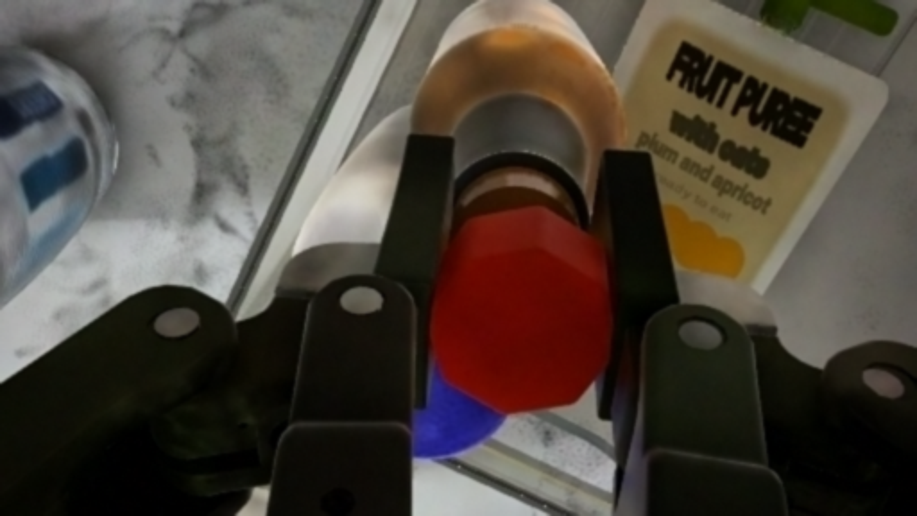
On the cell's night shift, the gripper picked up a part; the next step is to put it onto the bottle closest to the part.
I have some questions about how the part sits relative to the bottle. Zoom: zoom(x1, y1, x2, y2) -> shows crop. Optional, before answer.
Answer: zoom(410, 160, 690, 440)
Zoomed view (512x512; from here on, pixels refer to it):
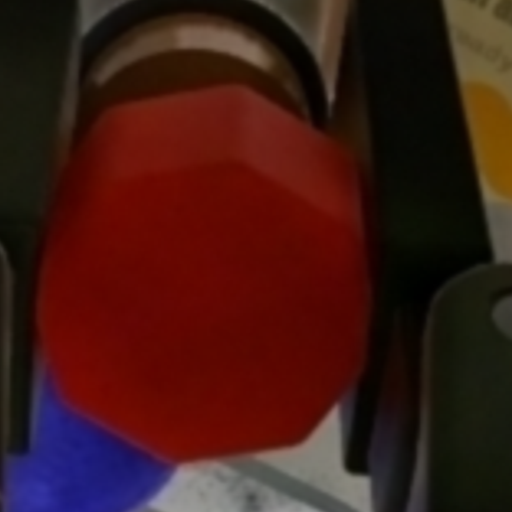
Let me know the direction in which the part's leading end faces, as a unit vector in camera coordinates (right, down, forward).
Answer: [0.07, -0.41, 0.91]
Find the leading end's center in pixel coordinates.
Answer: [206, 235]
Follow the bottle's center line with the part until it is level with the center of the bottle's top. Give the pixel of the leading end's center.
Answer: [202, 173]
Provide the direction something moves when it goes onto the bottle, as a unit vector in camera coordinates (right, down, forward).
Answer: [0.04, -0.35, 0.94]
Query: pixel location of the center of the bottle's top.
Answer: [191, 166]
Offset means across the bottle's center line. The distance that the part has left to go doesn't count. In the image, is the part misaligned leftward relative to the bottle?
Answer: No
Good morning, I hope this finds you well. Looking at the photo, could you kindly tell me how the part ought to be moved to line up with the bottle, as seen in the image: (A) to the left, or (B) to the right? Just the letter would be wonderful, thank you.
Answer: A
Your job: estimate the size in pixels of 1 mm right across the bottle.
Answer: 12.3
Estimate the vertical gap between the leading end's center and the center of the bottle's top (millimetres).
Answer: 13.3
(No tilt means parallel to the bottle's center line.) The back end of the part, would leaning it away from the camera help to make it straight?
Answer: No
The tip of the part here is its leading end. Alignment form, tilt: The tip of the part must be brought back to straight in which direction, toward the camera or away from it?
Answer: The tip must be brought back 3° away from the camera.
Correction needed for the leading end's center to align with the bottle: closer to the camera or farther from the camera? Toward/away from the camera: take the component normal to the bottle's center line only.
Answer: closer
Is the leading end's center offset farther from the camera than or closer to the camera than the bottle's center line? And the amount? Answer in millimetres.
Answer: 0.6 mm farther
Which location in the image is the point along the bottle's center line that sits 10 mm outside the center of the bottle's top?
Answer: [193, 211]
